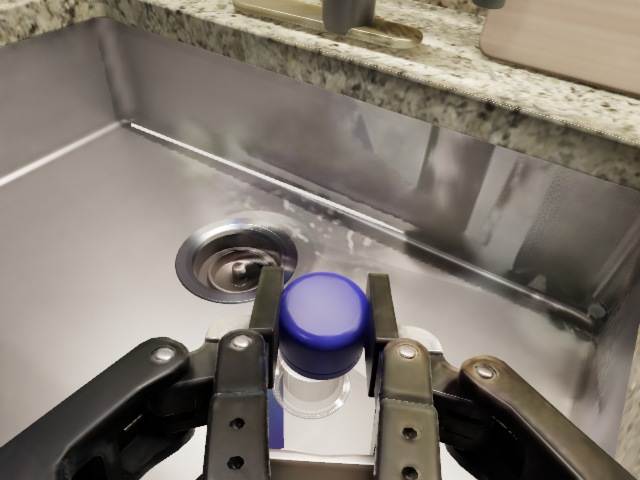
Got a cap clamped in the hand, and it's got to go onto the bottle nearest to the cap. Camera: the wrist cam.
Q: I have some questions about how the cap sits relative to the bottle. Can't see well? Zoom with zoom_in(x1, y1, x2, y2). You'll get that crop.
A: zoom_in(230, 260, 400, 430)
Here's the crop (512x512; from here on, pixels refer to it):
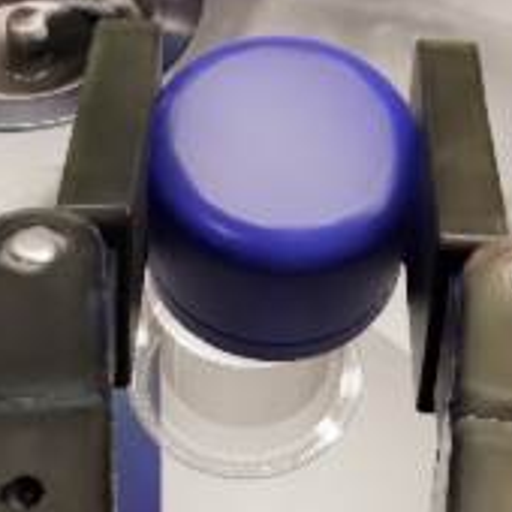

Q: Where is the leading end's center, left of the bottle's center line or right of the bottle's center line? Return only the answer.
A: right

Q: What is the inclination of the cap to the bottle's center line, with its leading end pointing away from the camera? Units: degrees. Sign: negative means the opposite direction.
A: +4

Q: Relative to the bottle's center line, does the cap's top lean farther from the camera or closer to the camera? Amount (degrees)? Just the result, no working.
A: closer, 4°

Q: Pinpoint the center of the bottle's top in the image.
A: (251, 272)

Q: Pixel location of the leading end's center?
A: (273, 243)

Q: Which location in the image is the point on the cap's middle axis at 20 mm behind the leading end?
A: (282, 144)

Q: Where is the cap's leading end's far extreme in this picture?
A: (279, 137)

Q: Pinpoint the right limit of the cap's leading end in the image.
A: (402, 252)

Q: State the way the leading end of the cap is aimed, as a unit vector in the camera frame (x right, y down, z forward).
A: [-0.05, 0.68, 0.73]

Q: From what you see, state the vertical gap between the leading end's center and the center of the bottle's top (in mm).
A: 6.6 mm

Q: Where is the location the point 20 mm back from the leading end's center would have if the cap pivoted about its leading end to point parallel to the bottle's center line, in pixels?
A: (281, 132)

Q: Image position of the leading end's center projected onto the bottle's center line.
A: (252, 240)

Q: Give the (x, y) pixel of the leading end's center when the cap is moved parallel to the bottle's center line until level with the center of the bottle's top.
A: (271, 275)

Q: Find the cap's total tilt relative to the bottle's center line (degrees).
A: 4°
